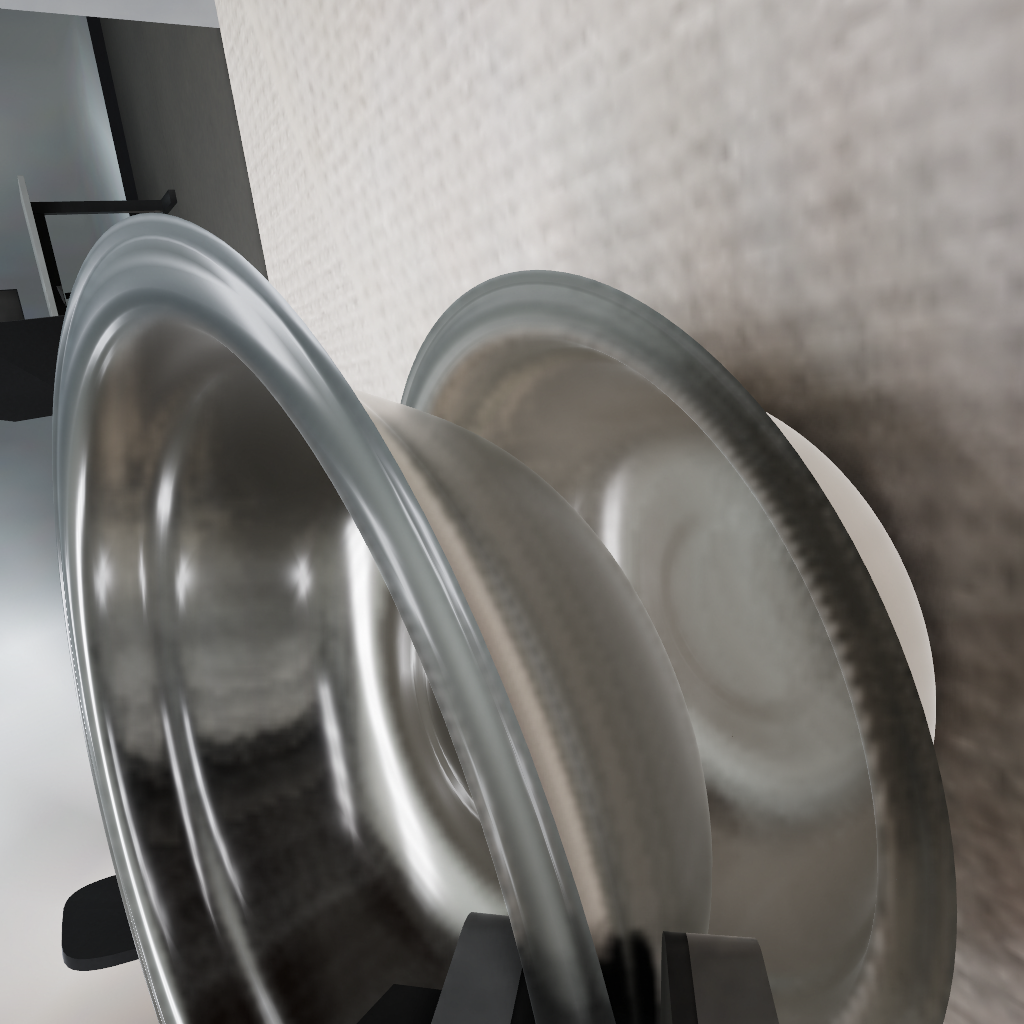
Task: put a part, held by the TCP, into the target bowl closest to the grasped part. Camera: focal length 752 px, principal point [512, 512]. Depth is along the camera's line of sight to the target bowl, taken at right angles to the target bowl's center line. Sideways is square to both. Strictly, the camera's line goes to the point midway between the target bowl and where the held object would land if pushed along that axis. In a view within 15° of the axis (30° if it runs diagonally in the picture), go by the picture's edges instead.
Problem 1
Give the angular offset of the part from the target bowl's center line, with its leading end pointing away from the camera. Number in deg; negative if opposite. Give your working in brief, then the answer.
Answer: If it were straight, the part would be seen about 67° from end-on
It's seen about 56° from end-on
Its tail end leans 67 - 56 = 11° closer to the camera, so its leading end points farther from the camera
So: 11
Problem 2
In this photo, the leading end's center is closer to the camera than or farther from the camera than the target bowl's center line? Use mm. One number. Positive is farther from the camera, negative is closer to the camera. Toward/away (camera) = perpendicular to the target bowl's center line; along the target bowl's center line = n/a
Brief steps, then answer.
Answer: Leading end at [498, 712], target bowl at [553, 685]
Gap along the axis ≈ 13.7 mm
Pushed straight in, it lands at [571, 683]
Its miss has a component of 17.3 px closer to the camera
Scale that way ≈ 2.89 px/mm
Offset = 17.3 / 2.89 = 6.0 mm
So: -6.0
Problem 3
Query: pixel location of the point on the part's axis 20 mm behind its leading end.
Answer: [385, 760]
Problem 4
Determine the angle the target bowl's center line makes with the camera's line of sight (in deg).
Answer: 62
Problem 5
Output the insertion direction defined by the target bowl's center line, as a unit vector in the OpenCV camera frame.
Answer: [0.85, -0.22, 0.48]
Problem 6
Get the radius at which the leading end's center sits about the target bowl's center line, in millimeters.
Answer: 6.0
